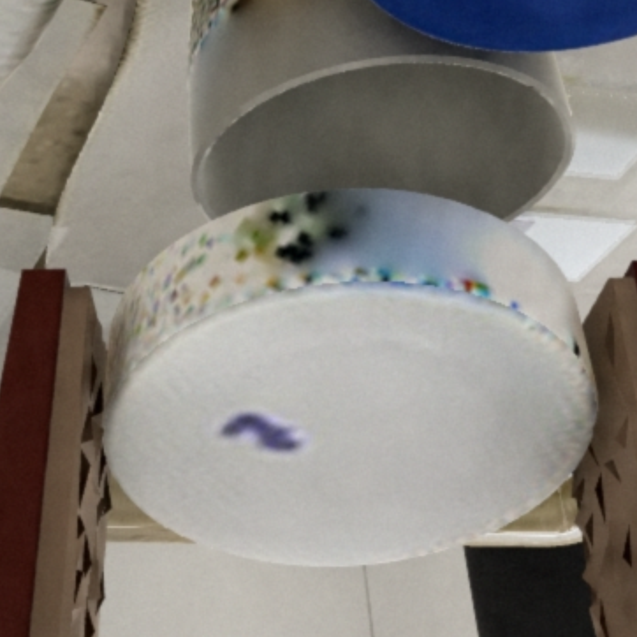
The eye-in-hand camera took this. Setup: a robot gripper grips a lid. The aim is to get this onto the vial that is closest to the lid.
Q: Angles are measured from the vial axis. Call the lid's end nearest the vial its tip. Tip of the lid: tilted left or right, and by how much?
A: Right by 1.9°

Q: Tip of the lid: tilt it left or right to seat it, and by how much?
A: Left by 1.9°

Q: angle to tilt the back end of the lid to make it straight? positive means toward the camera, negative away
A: -14.2°

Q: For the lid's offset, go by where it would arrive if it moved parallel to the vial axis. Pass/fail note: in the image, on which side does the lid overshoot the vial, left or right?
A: Left
